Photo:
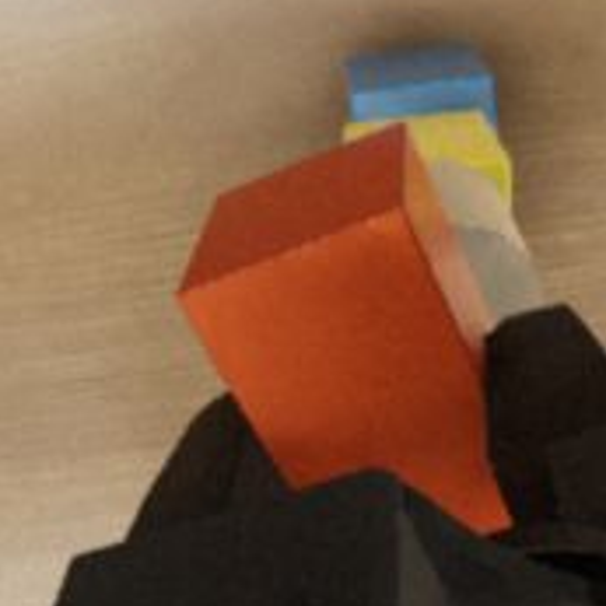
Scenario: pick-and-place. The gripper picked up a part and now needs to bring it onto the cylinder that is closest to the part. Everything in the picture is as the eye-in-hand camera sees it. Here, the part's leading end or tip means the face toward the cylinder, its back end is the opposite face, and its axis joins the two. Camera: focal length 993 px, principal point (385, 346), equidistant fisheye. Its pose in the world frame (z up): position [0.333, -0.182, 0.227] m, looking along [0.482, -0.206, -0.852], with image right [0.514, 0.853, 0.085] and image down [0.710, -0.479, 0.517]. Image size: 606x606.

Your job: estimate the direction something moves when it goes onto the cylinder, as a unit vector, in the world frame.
[0.00, 0.00, -1.00]
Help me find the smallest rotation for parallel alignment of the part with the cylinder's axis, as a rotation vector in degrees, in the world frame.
[-5, 2, 0]
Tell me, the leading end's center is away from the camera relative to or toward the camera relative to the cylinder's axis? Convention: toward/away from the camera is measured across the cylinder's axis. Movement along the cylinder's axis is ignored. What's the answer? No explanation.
Toward
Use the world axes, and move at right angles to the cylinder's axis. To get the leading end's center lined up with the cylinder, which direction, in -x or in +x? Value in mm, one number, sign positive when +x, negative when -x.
+6.9
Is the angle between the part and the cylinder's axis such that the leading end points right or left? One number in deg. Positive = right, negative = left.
+5
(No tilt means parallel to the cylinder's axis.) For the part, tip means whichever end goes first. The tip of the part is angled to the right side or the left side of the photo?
It is angled to the right side.
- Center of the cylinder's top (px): (452, 309)
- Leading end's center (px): (392, 331)
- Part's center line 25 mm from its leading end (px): (391, 431)
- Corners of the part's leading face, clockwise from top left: (212, 196), (406, 118), (547, 448), (381, 501)
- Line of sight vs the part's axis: 31 degrees
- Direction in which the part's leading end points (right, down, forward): [0.01, -0.53, 0.85]
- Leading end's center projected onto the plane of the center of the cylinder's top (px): (387, 303)
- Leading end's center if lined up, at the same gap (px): (461, 338)
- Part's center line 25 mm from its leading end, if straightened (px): (409, 429)
